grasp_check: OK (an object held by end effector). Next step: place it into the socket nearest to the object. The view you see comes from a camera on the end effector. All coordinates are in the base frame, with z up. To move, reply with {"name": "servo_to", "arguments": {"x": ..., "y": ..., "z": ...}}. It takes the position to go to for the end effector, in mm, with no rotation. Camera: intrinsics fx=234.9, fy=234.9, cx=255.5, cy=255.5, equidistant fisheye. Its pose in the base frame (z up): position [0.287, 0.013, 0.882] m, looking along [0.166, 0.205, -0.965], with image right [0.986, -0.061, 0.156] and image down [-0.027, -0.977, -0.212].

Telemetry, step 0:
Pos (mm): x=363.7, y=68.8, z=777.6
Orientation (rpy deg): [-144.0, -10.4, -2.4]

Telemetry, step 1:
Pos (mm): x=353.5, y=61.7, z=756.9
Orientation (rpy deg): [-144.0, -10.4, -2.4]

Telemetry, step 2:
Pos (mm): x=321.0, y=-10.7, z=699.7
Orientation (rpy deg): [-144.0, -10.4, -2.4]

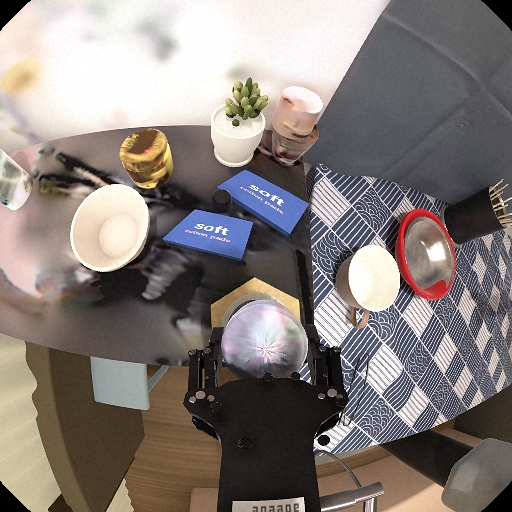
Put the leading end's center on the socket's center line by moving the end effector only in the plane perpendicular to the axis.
{"name": "servo_to", "arguments": {"x": 321.7, "y": -10.4, "z": 699.7}}

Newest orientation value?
[-144.0, -10.4, -2.4]

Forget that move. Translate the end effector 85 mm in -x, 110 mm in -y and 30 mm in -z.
{"name": "servo_to", "arguments": {"x": 236.0, "y": -120.7, "z": 669.7}}

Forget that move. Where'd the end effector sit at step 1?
x=353.5, y=61.7, z=756.9
